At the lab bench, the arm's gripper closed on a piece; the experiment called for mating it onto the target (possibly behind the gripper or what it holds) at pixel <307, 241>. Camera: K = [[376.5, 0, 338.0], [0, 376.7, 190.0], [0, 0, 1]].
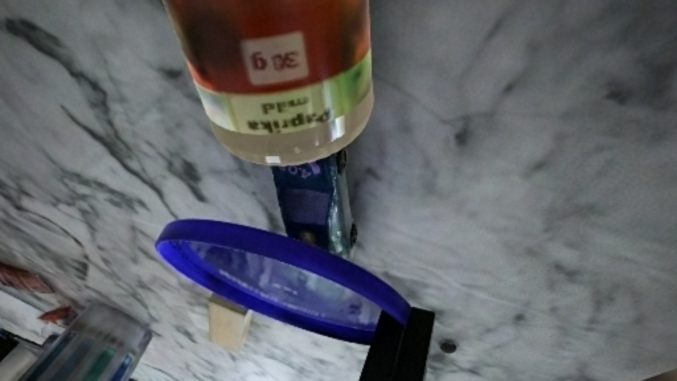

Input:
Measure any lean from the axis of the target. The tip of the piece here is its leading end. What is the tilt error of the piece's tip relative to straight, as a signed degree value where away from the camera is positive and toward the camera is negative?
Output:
-14°

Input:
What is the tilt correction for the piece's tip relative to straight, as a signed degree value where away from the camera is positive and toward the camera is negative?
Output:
+14°

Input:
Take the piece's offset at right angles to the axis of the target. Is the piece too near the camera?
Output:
Yes

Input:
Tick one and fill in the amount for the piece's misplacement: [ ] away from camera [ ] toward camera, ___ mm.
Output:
Toward camera, 1.6 mm
